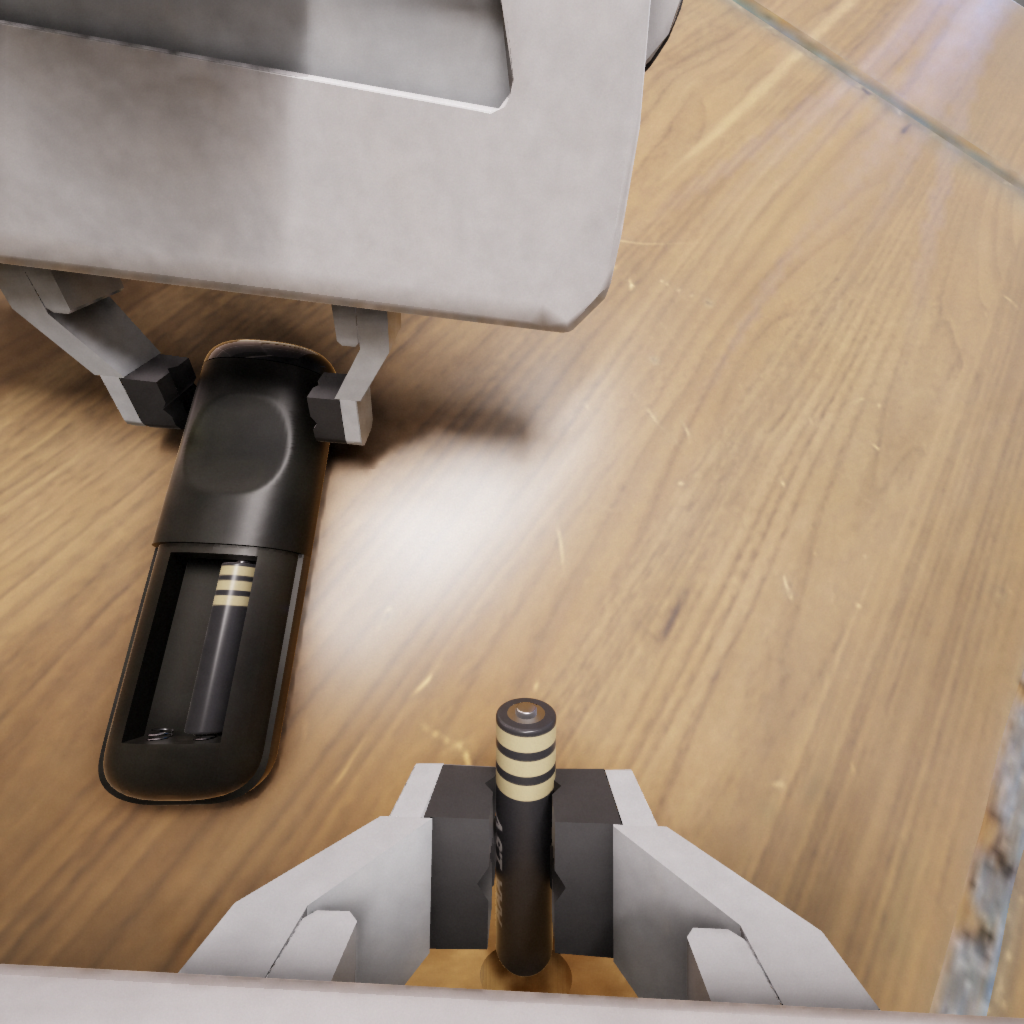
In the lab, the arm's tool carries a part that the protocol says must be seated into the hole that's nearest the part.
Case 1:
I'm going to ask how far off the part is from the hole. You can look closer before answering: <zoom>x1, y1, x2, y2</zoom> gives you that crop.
<zoom>290, 564, 750, 1024</zoom>
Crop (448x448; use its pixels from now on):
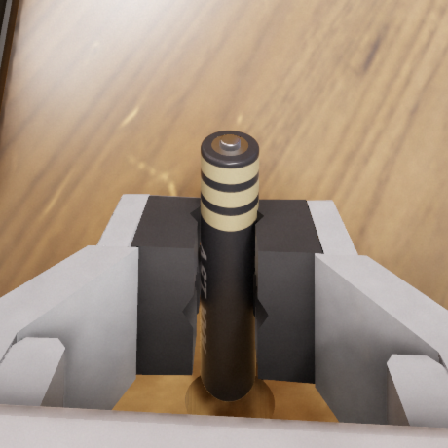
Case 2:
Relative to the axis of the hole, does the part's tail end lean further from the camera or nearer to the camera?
nearer
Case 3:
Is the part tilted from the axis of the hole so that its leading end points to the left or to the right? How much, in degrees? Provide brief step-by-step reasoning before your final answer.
Leading end at x=227, y=370
30 mm back along its center line: x=229, y=217
If it were straight, that would be at x=228, y=186
The difference has a component of 0.5 px to the right
At about 5.27 px/mm, that's 0.5 / 5.27 = 0.1 mm
Its tail end leans asin(0.1 / 30) = 0° that way
Answer: 0°
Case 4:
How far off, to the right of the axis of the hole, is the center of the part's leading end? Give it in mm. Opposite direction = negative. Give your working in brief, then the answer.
Leading end at x=227, y=370, hole at x=229, y=398
Gap along the axis ≈ 3.9 mm
Pushed straight in, it lands at x=227, y=397
Its miss has a component of 1.9 px to the left
Scale that way ≈ 5.56 px/mm
Offset = 1.9 / 5.56 = 0.3 mm
Answer: -0.3
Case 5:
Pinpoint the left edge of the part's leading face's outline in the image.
x=200, y=369
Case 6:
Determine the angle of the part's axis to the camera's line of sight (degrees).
39
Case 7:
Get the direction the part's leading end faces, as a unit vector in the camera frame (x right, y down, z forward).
[0.00, 1.00, 0.10]
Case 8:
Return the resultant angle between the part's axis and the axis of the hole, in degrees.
22
